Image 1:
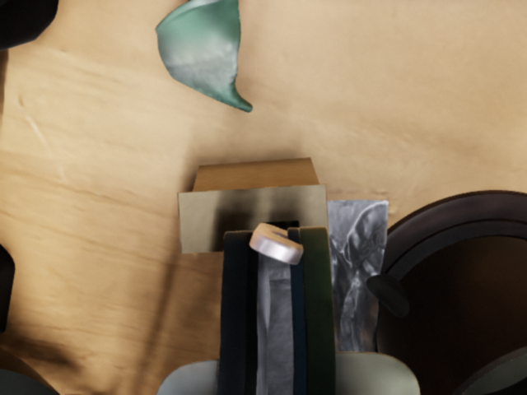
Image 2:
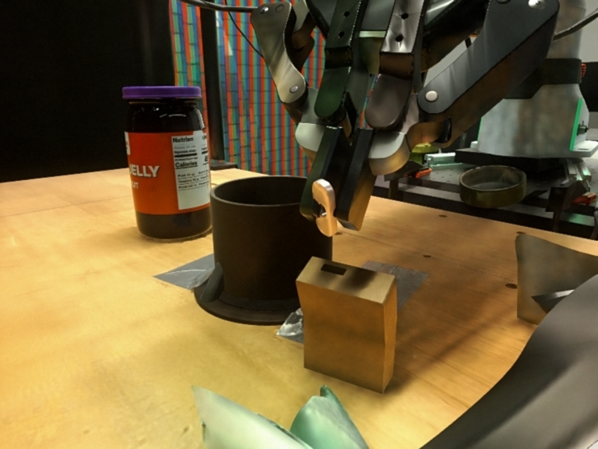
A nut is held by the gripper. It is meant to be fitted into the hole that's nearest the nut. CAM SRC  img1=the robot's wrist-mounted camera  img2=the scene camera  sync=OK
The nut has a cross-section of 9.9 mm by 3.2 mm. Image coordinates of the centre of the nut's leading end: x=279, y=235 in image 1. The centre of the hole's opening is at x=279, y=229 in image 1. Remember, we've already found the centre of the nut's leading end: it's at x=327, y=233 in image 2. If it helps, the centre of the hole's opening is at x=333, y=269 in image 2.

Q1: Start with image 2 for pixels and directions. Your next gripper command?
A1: Roll the nut 25° anticlockwise, as seen from its back end. Then guide it straight in.
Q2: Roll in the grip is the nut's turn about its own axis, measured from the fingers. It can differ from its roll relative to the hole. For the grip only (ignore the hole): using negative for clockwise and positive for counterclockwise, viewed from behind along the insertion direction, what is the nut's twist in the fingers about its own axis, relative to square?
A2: -25°
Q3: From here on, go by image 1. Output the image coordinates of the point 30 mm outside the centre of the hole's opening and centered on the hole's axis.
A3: x=278, y=241
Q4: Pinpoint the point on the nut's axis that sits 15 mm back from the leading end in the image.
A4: x=277, y=243
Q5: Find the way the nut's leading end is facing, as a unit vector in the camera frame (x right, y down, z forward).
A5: [0.05, -0.04, 1.00]
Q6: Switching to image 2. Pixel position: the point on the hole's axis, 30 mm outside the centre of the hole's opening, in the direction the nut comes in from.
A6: x=325, y=213
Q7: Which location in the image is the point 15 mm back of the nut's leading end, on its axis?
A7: x=324, y=202
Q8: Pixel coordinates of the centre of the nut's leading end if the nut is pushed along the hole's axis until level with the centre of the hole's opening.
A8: x=332, y=270
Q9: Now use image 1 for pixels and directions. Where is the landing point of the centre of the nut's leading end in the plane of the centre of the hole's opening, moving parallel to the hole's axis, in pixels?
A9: x=279, y=228
